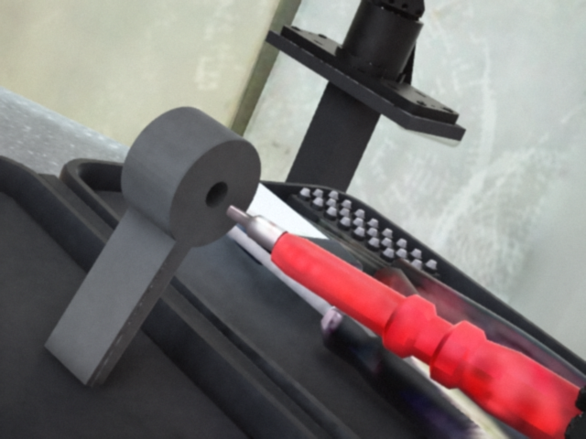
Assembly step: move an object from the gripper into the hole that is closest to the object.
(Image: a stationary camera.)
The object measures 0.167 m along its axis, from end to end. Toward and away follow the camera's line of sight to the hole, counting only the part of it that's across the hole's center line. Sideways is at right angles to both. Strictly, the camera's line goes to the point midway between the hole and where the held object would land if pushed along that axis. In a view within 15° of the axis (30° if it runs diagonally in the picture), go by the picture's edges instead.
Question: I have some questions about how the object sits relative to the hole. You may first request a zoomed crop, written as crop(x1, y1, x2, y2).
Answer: crop(170, 160, 300, 290)
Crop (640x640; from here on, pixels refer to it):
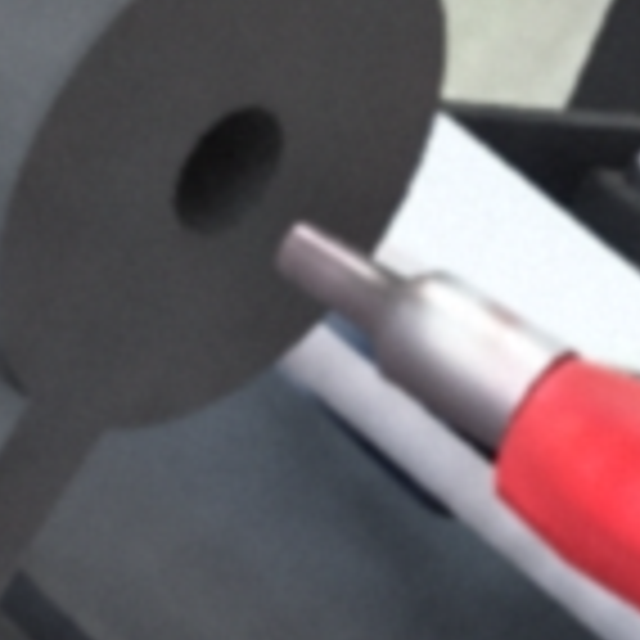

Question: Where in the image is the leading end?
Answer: x=292, y=247

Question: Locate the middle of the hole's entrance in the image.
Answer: x=228, y=170

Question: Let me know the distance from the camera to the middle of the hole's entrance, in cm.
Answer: 26.1 cm

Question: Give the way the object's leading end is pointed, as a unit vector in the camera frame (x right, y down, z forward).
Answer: [-0.80, -0.48, 0.36]

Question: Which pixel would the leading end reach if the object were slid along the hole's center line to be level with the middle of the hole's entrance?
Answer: x=248, y=215

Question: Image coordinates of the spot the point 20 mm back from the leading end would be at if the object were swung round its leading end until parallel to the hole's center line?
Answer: x=557, y=436

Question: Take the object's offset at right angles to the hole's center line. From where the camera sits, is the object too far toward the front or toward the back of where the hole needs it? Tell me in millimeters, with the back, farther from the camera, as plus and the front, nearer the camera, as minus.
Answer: +3.8 mm

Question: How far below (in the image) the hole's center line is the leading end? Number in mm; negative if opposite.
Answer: 1.3

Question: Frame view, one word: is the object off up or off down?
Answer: down

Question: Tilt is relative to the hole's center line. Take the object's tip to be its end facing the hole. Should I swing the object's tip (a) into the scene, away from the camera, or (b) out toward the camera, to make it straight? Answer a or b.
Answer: a

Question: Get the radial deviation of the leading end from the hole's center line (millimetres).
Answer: 4.0 mm
